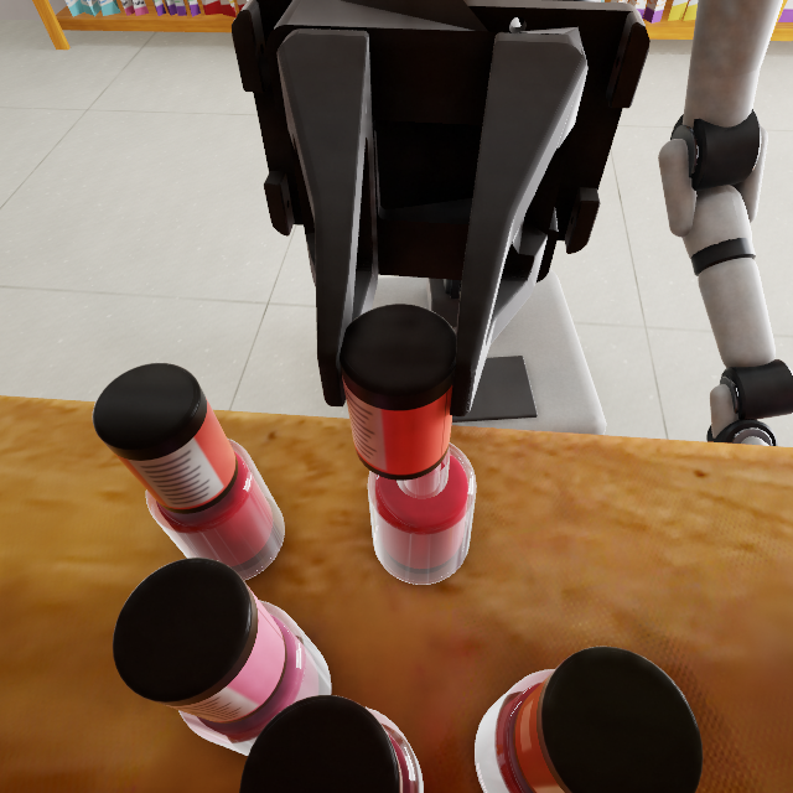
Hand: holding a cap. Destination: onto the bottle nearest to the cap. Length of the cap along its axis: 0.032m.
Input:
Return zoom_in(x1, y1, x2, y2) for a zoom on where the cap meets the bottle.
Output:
zoom_in(270, 320, 510, 560)
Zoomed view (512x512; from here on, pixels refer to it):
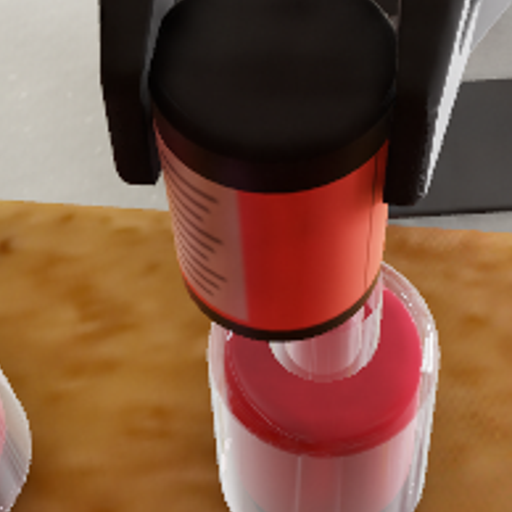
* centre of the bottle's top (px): (323, 281)
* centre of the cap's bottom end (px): (280, 252)
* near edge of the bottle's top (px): (325, 335)
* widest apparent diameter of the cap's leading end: 203 px
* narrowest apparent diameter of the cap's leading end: 172 px
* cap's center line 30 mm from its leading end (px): (274, 65)
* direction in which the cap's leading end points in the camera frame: [0.02, 0.60, 0.80]
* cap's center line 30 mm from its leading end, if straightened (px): (271, 67)
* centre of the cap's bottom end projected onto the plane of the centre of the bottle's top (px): (281, 276)
